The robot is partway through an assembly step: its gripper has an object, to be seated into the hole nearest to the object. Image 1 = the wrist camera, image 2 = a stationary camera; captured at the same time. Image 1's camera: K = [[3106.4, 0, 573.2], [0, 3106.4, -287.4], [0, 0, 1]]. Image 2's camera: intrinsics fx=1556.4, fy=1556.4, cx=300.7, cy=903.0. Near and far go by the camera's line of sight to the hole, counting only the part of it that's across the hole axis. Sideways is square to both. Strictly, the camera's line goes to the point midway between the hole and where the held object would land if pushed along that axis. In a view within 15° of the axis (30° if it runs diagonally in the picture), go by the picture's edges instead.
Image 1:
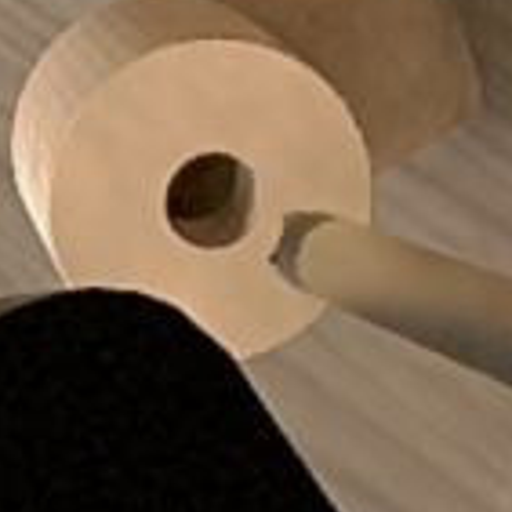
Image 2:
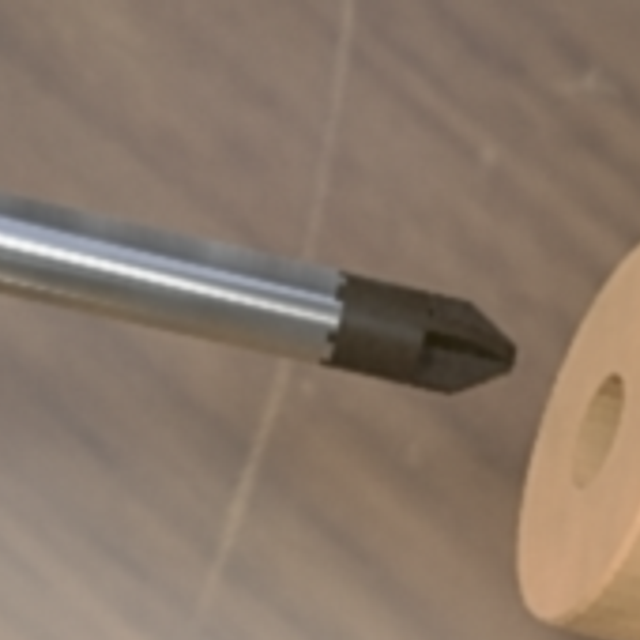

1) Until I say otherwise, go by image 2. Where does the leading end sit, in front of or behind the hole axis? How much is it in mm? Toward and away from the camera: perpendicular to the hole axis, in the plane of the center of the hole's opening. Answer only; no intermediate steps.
5.6 mm behind
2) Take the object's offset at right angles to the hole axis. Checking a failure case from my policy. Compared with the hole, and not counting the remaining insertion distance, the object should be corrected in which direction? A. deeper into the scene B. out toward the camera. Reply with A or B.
B
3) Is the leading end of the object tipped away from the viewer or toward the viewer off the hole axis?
toward
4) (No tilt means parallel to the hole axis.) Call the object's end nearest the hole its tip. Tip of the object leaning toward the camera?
Yes
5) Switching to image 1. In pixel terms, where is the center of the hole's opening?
(213, 200)
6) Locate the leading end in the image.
(292, 242)
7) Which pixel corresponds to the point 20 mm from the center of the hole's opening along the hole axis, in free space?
(251, 246)
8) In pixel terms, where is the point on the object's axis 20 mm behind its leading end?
(361, 270)
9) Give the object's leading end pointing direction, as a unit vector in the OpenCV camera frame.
[-0.35, 0.05, 0.94]
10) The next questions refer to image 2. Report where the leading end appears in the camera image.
(512, 360)
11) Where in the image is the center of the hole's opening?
(597, 431)
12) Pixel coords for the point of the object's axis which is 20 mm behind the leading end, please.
(244, 299)
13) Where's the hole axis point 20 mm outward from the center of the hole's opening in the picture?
(331, 349)
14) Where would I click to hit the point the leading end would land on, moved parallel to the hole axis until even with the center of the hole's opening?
(587, 384)
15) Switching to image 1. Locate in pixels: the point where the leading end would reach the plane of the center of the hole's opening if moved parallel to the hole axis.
(280, 229)
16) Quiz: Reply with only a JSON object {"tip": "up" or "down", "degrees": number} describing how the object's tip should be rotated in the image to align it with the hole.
{"tip": "up", "degrees": 4.4}
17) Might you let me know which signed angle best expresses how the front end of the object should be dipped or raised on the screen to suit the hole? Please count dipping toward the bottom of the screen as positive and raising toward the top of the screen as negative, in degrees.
-4.4°
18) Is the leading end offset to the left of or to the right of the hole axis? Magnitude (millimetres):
5.7 mm right
